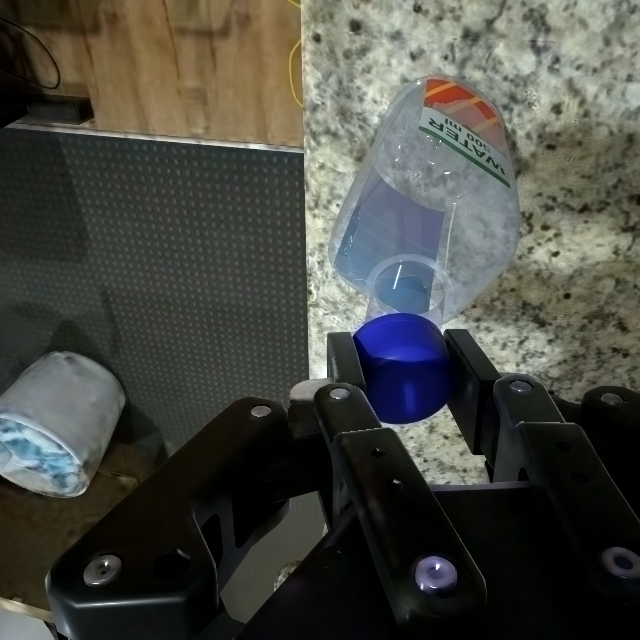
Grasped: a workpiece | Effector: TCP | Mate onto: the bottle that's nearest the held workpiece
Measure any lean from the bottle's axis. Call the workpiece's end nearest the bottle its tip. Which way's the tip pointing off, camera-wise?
Away from the camera.
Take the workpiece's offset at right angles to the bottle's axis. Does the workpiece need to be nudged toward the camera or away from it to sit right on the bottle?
Toward it
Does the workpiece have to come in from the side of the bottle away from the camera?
Yes
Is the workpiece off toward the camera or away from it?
away
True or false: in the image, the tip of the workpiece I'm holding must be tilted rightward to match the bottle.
True
